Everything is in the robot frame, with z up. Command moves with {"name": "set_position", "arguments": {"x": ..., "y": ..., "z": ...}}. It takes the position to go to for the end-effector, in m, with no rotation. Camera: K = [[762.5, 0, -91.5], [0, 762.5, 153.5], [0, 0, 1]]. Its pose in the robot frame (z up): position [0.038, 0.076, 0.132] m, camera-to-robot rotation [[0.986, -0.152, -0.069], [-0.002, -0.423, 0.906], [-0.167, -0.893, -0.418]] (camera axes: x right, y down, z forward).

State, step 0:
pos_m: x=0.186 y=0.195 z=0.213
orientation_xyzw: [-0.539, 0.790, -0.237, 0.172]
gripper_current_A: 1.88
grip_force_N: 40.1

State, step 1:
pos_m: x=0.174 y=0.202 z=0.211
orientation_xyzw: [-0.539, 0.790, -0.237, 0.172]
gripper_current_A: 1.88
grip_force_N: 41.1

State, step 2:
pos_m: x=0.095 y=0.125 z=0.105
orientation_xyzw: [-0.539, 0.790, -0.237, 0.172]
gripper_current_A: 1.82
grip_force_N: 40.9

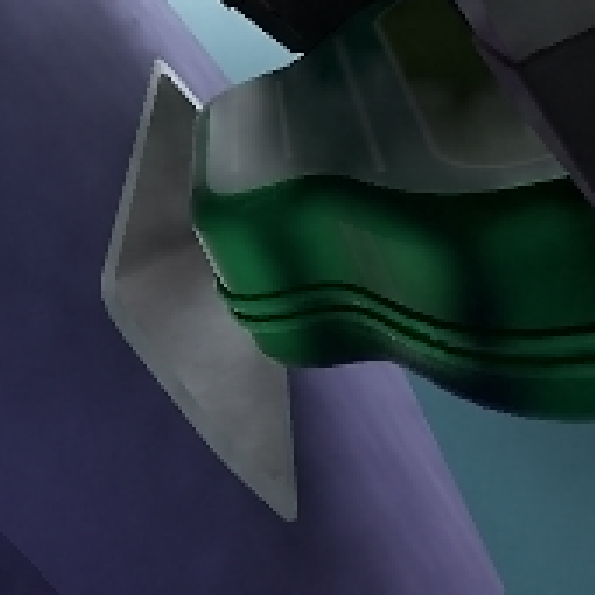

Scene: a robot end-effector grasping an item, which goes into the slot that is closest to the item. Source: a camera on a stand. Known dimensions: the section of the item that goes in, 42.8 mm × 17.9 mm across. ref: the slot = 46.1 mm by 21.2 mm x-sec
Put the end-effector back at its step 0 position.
{"name": "set_position", "arguments": {"x": 0.186, "y": 0.195, "z": 0.213}}
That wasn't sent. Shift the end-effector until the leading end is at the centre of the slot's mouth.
{"name": "set_position", "arguments": {"x": 0.095, "y": 0.126, "z": 0.104}}
